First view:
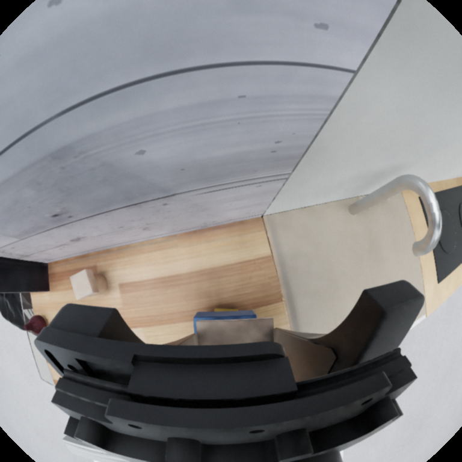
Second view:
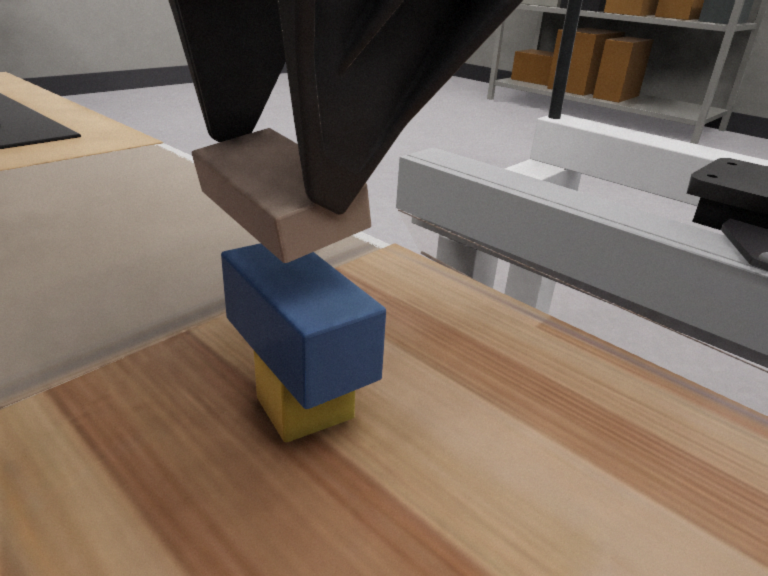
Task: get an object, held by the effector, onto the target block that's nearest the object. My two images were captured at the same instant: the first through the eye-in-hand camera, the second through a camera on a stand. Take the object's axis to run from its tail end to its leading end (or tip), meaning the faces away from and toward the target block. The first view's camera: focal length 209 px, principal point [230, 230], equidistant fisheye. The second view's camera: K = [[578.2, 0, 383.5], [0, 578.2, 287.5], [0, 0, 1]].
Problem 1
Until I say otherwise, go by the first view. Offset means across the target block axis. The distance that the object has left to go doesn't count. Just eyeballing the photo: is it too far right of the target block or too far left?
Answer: It's too far right.
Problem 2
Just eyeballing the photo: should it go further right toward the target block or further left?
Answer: It should go further left.
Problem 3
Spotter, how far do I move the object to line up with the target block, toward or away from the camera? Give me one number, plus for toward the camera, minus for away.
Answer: -1.0 mm
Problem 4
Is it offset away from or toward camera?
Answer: Toward
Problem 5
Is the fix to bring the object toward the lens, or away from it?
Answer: Away from the lens, 1.0 mm.
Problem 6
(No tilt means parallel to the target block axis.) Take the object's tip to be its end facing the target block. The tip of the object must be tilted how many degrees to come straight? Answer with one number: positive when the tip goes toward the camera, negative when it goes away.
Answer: +10°
